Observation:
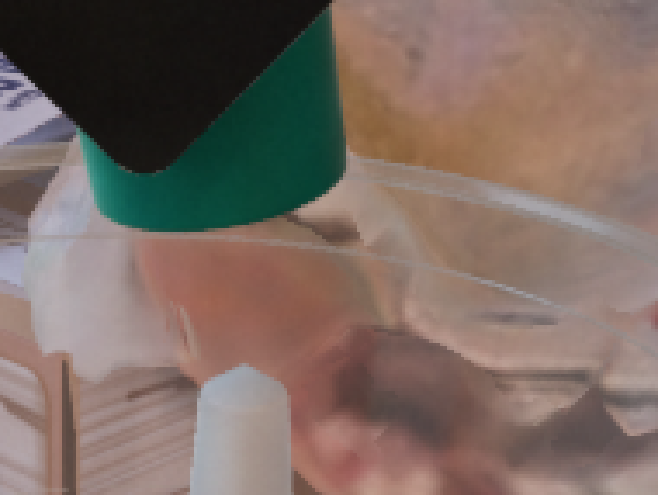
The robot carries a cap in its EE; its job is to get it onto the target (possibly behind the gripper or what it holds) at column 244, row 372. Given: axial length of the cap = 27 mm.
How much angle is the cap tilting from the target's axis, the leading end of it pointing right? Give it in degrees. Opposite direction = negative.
11
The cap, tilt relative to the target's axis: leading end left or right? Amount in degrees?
Right, 11°
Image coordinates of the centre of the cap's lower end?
(221, 186)
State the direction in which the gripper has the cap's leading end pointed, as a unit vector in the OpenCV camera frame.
[0.17, 0.89, 0.42]
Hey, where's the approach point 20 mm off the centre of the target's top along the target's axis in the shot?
(254, 81)
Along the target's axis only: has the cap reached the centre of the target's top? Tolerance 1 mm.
No
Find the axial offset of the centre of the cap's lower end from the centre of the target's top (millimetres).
13 mm
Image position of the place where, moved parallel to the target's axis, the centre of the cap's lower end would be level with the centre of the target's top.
(217, 371)
